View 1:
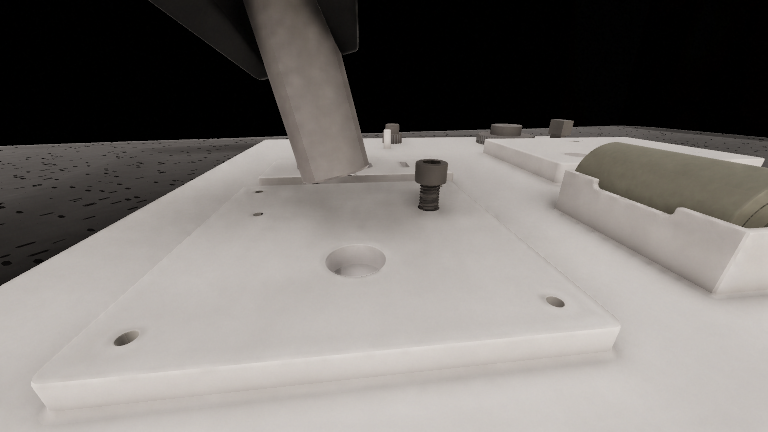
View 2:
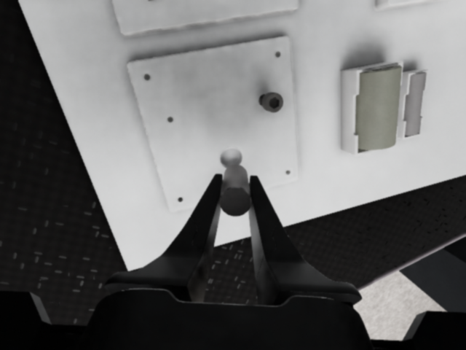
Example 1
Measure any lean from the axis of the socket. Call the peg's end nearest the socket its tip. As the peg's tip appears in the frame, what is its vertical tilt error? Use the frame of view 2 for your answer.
Tip tilted down
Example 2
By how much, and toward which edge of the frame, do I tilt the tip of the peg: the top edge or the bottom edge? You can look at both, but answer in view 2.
5° toward the top edge
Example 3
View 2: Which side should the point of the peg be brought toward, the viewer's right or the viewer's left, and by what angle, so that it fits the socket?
The viewer's left, 14°
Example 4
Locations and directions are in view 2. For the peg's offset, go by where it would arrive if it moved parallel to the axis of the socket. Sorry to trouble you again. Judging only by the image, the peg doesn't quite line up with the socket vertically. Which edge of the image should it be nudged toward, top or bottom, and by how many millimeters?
Top, 4.4 mm
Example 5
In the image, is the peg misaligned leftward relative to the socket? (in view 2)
Yes
